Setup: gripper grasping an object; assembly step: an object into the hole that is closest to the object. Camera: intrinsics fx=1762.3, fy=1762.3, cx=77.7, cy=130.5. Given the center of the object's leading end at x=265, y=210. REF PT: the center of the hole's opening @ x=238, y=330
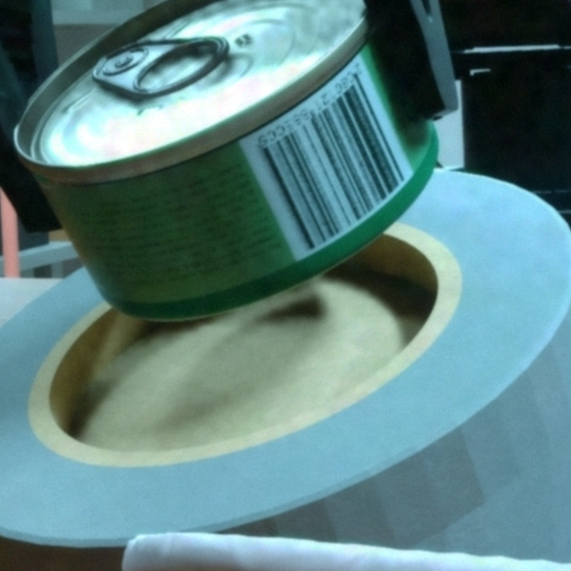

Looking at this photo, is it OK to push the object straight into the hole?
No. Swing the object's back end 6° to the right and 3° away from the viewer, pivoting on its leading end. Move the object 13.0 mm to the left and 15.4 mm toward the viewer. Then guide it straight in.
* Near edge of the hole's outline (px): x=270, y=428
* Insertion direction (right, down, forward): [0.35, 0.88, 0.31]
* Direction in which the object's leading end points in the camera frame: [0.44, 0.83, 0.34]
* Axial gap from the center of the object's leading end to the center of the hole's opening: 14.7 mm
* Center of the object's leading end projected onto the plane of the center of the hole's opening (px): x=289, y=275
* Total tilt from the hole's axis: 6°
